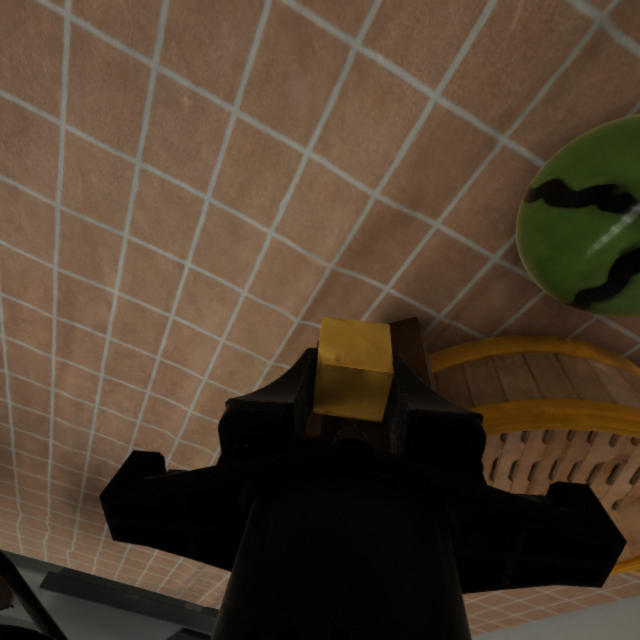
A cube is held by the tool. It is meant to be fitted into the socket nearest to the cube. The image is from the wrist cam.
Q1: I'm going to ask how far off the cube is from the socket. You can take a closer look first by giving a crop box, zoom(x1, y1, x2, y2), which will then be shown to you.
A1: zoom(250, 310, 420, 480)
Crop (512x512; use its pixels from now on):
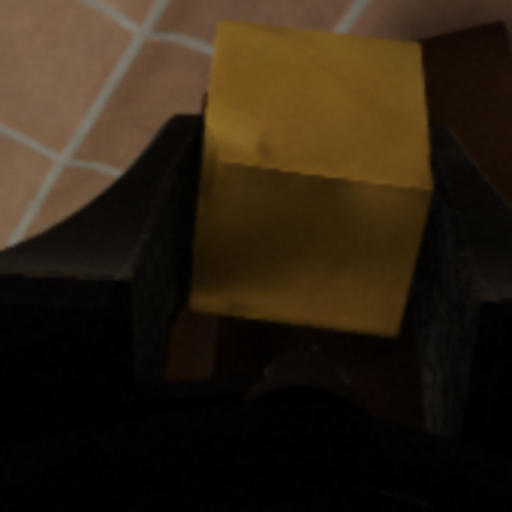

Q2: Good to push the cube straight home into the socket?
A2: No. Tilt the cube's tail end 24 degrees to the left and 10 degrees further from the camera, pivoting on its leading end. Then push it straight in.

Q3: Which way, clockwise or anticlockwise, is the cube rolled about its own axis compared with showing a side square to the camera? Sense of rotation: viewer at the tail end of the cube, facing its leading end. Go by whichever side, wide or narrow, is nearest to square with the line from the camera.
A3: anticlockwise

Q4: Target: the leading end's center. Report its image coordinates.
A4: [296, 245]

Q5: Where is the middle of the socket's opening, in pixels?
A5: [314, 278]

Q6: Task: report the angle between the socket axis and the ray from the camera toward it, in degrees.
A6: 44 degrees

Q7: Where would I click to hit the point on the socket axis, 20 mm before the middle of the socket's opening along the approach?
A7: [276, 203]

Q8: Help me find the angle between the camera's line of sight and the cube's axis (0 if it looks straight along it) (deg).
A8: 42 degrees

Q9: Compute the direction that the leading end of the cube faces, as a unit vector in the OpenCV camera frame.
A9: [-0.07, 0.79, 0.61]

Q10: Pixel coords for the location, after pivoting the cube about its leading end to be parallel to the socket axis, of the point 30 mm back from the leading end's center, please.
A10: [235, 123]

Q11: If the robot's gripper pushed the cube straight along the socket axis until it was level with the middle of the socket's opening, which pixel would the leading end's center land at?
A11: [314, 280]

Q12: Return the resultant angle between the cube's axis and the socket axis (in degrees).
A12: 26 degrees
